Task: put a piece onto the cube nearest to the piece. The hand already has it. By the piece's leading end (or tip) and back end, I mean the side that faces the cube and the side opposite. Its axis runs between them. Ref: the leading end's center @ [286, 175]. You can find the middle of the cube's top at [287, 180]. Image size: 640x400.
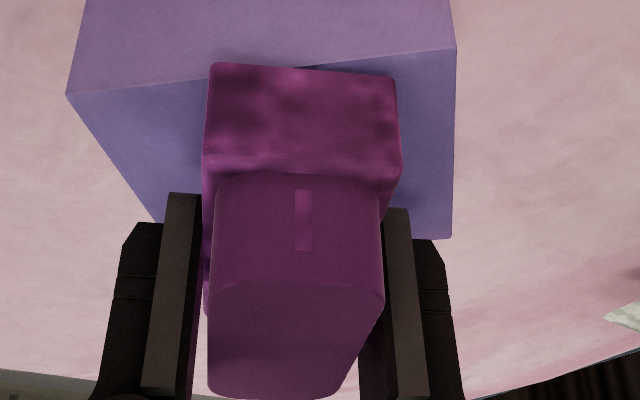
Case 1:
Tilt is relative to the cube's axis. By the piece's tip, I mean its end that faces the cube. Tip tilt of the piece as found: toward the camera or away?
As found, the tip is tilted 2° away from the camera.
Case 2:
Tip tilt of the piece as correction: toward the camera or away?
As correction, the tip should be tilted 2° toward the camera.
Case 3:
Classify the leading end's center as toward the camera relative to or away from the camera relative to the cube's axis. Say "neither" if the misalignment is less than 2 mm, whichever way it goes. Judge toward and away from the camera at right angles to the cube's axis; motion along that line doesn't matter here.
toward
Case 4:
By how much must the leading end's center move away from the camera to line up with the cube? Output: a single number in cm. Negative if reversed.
0.7
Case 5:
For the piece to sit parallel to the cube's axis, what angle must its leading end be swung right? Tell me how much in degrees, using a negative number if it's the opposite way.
0
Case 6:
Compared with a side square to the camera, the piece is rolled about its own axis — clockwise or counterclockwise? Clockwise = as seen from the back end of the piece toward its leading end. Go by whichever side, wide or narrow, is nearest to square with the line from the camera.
clockwise
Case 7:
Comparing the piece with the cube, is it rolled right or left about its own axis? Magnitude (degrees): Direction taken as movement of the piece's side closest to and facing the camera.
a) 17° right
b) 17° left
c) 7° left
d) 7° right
a
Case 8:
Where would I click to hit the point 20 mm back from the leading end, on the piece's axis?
[285, 264]
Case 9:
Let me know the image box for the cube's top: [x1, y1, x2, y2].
[52, 48, 459, 262]
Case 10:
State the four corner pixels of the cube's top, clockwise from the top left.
[52, 93], [459, 48], [453, 241], [182, 262]
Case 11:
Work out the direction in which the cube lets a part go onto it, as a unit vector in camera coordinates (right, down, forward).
[-0.01, -0.86, 0.51]
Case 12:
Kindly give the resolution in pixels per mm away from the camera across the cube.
2.5
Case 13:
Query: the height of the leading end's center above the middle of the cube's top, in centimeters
0.3
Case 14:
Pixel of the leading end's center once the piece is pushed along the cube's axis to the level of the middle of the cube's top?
[286, 163]
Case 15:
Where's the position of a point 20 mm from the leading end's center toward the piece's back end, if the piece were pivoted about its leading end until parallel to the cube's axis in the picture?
[284, 265]
